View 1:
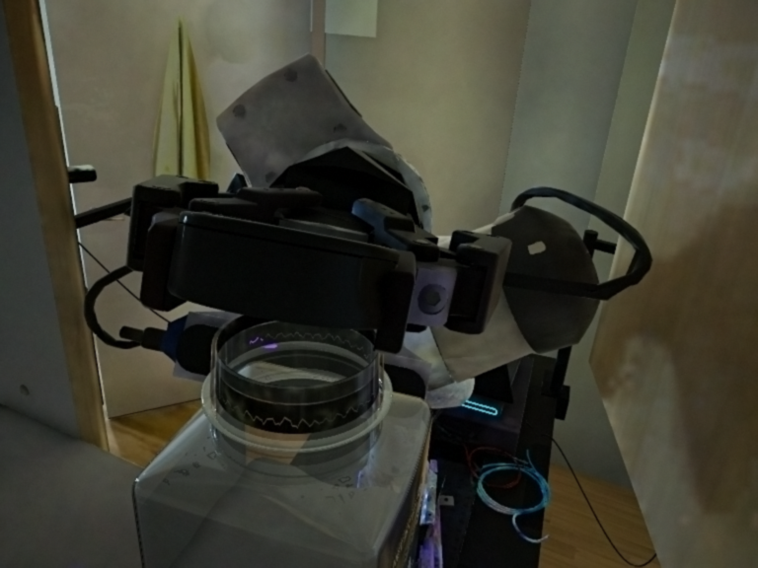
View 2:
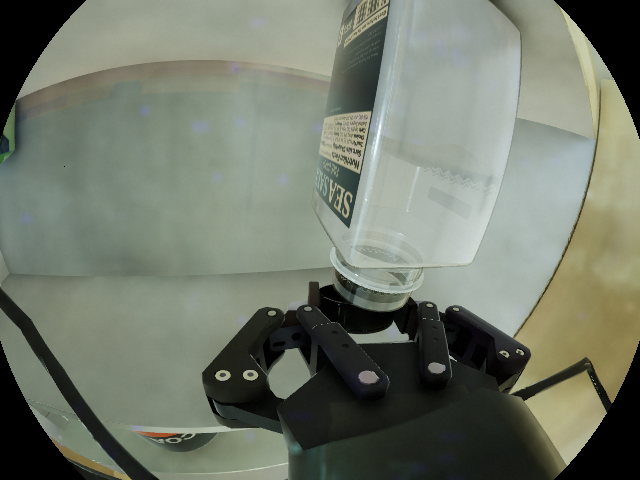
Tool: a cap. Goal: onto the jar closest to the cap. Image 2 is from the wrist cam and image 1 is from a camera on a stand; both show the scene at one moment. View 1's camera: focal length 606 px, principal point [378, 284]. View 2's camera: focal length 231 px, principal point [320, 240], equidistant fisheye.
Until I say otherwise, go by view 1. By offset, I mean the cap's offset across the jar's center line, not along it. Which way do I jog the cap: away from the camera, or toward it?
away
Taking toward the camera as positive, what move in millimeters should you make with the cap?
-14 mm
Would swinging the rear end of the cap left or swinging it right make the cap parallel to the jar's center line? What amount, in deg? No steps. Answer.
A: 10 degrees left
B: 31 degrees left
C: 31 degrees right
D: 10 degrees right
A
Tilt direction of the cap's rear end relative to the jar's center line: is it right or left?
right
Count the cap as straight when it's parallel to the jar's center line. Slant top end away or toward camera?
toward
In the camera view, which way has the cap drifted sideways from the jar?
To the left
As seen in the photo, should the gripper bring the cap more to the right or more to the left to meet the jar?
It should bring it more to the right.
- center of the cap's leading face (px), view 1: [279, 306]
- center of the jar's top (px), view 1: [299, 340]
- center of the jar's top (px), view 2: [370, 284]
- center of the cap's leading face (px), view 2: [357, 292]
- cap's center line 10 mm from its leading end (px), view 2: [355, 305]
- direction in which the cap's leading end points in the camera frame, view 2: [0.05, -1.00, -0.06]
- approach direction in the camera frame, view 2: [0.15, -0.89, -0.43]
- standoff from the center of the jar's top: 18 mm
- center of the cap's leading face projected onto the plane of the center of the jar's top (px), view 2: [363, 271]
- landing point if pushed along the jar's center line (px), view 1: [280, 366]
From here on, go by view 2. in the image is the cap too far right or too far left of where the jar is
too far left
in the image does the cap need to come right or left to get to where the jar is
right
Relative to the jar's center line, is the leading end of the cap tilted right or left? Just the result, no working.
left
